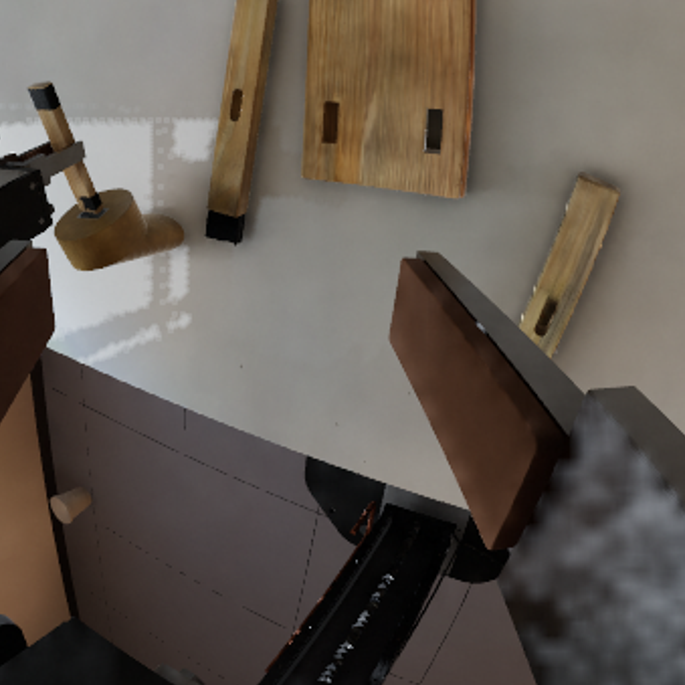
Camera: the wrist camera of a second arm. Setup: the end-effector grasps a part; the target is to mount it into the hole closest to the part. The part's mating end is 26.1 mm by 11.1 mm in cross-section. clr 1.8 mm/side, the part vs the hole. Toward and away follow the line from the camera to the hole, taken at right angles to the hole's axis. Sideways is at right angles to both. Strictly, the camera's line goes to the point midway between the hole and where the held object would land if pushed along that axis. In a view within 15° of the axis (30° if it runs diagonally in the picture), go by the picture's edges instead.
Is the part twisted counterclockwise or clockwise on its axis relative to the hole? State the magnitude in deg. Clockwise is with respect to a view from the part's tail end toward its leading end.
Can't tell exactly from this view: somewhere between 7 degrees clockwise and 28 degrees counterclockwise. A closer look or another angle would help.
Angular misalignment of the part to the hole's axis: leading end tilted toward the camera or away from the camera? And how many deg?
8 degrees away
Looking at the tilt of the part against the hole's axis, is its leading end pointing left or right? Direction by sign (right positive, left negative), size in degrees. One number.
-3
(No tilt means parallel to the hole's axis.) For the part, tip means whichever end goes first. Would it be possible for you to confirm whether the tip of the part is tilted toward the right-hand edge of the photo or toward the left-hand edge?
It is tilted toward the left-hand edge.
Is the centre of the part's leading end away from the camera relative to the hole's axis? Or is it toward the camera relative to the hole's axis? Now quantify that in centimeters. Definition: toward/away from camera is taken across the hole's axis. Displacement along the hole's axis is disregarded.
Unclear from this view: somewhere between 1.2 cm toward and 0.8 cm away. I'd look again from closer, or from another side.
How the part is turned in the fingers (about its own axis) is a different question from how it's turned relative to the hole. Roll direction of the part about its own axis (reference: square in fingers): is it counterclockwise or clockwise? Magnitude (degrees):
Hard to tell from this view: probably between 24 degrees clockwise and 12 degrees counterclockwise. A closer look or another angle would help.
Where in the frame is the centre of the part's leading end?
[92, 209]
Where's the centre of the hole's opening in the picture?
[92, 213]
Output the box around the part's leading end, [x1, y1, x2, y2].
[80, 205, 103, 214]
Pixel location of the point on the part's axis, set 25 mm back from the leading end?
[82, 189]
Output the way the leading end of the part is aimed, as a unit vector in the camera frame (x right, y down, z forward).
[0.20, 0.70, 0.69]
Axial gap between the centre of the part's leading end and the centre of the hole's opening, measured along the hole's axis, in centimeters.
0.3 cm
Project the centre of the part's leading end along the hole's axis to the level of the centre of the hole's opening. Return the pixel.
[93, 212]
